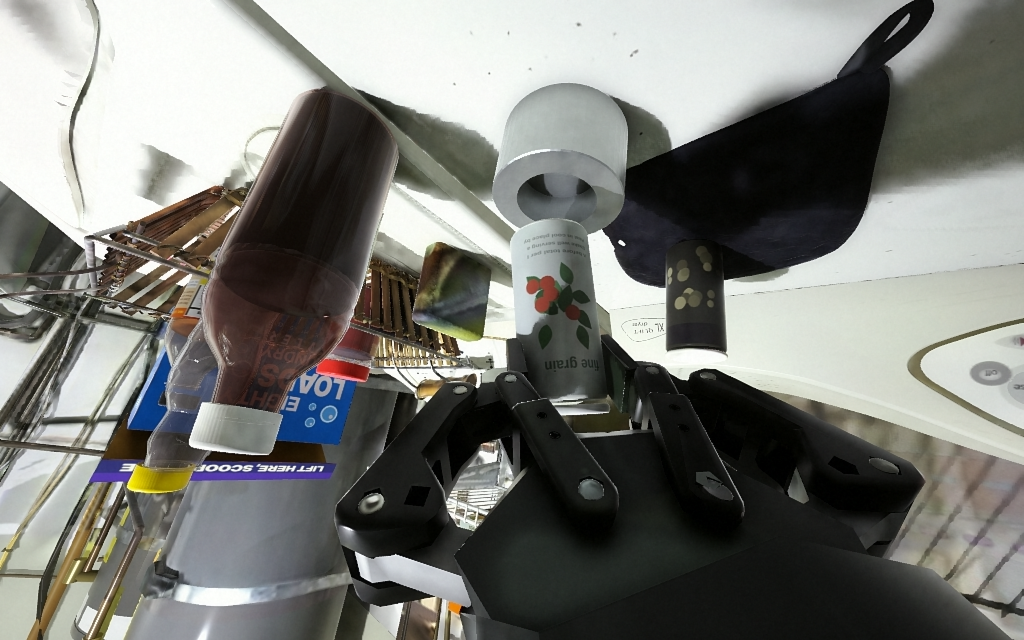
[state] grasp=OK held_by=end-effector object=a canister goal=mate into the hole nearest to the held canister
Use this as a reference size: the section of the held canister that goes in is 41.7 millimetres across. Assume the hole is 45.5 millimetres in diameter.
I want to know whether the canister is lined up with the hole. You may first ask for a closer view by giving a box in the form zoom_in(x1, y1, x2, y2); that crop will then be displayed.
zoom_in(350, 70, 760, 480)
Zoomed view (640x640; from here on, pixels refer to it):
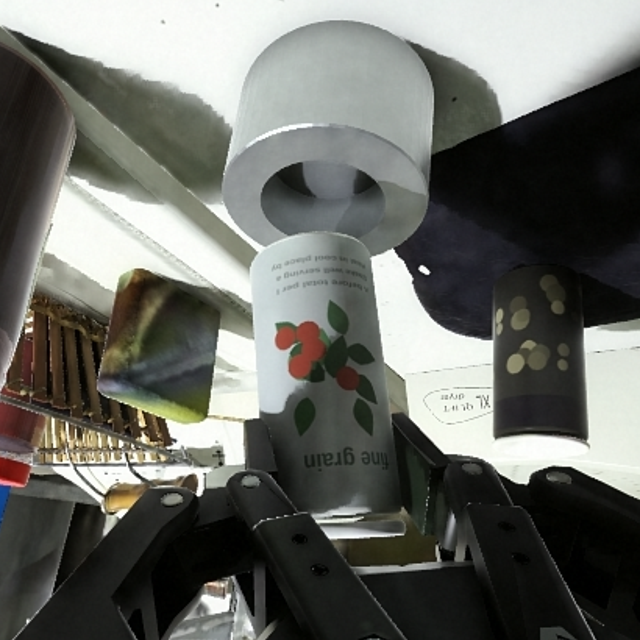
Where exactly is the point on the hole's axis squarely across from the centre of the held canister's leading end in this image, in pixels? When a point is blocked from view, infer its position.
(313, 265)
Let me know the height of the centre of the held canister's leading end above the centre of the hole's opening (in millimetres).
25.1 mm
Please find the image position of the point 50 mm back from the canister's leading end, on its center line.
(320, 402)
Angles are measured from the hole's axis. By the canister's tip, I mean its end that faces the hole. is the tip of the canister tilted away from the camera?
no
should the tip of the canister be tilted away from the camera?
yes
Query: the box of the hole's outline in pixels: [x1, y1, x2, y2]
[260, 160, 385, 244]
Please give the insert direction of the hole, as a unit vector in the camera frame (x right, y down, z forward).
[0.15, -0.94, 0.32]
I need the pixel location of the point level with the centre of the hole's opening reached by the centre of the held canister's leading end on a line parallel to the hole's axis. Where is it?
(317, 201)
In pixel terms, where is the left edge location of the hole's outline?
(259, 200)
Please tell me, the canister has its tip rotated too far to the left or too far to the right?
Too far to the left.
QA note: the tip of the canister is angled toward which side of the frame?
Left
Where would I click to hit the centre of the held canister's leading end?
(309, 261)
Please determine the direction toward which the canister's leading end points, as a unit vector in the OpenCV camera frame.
[-0.04, -0.97, 0.25]
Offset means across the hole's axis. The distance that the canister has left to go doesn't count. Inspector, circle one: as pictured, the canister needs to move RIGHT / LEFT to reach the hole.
Right
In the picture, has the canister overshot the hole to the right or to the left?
It has overshot to the left.
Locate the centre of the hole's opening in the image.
(321, 206)
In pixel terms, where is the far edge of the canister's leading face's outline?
(305, 287)
